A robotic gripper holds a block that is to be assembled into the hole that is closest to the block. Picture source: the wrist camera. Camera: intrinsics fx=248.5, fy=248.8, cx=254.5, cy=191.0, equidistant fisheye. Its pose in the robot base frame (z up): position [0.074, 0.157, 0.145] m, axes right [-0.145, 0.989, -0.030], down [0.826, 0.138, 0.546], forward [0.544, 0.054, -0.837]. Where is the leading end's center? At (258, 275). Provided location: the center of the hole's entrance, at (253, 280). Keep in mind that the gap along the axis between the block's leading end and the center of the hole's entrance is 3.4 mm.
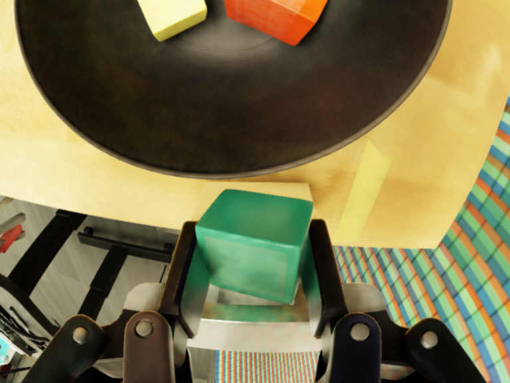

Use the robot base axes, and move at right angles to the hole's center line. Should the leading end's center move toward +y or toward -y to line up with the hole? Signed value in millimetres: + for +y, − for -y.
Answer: -2.4
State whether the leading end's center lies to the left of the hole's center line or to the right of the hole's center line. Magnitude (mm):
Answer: 2.4 mm right
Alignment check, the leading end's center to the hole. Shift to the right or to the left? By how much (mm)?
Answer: 2.4 mm left
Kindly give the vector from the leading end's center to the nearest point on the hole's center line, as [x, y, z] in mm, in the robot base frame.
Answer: [0.4, -2.4, 0.2]
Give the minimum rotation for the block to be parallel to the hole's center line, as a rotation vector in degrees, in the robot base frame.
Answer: [0, 0, 0]
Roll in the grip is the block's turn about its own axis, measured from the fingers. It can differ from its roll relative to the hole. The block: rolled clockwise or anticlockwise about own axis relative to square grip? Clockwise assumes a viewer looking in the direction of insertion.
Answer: clockwise
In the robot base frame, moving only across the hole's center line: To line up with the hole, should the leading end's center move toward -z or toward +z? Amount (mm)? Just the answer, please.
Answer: 0.2 mm +z
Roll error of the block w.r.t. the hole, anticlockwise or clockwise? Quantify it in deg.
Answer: 13.9° clockwise
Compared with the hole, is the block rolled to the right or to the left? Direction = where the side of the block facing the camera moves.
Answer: left
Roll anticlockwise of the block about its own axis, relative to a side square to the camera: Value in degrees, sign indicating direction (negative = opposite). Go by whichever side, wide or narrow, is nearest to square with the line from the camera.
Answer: -15.2
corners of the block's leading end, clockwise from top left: (228, 247), (304, 263), (295, 307), (208, 286)
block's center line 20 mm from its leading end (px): (259, 241)
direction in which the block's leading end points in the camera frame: [0.00, 0.83, 0.55]
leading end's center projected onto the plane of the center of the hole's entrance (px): (258, 280)
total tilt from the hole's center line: 0.5°
